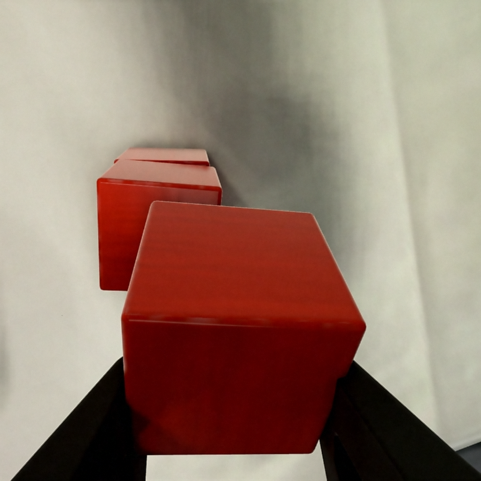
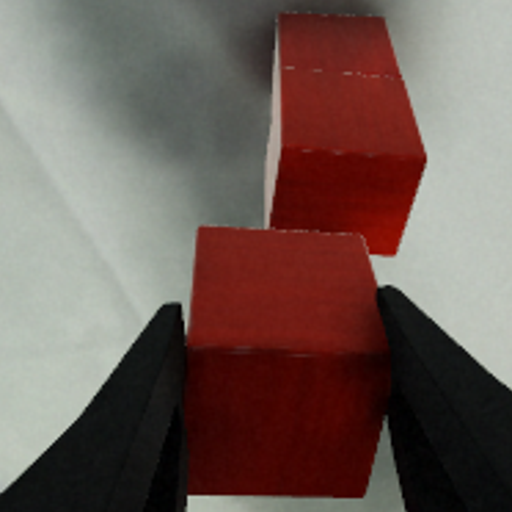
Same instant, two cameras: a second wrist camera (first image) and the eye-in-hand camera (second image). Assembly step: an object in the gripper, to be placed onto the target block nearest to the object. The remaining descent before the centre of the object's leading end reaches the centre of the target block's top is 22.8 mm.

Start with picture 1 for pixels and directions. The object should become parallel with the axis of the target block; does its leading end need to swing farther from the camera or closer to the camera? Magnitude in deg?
12 deg farther

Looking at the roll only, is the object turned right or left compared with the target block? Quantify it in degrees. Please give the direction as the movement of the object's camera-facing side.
0 deg

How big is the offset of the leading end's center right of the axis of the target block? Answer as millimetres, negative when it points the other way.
15.8

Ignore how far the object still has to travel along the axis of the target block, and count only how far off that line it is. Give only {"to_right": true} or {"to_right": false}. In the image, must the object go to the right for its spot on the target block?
{"to_right": false}

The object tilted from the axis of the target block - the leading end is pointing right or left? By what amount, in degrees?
2 deg right

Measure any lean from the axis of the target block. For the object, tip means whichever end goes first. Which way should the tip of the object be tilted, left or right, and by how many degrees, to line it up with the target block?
Left, 2 degrees

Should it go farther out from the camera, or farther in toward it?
Farther out from the camera, 2.3 mm.

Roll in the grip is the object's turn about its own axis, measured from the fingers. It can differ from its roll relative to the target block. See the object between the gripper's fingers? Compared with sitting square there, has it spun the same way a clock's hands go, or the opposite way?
It has spun the same way as a clock's hands, by 9°.
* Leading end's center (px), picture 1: (226, 270)
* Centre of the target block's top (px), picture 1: (159, 241)
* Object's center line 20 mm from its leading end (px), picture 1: (231, 342)
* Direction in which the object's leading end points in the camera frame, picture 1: [-0.07, -0.55, 0.83]
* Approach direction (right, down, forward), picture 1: [-0.12, -0.36, 0.93]
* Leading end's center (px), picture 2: (272, 295)
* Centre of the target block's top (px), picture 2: (343, 206)
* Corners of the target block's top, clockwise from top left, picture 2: (281, 145), (430, 158), (396, 260), (264, 250)
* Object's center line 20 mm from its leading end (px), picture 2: (278, 374)
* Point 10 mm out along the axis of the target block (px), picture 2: (347, 240)
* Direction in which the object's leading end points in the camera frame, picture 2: [-0.07, -0.41, 0.91]
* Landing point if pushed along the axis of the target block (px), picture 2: (271, 211)
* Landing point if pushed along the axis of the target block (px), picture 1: (218, 233)

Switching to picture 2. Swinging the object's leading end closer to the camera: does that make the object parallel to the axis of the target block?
Yes
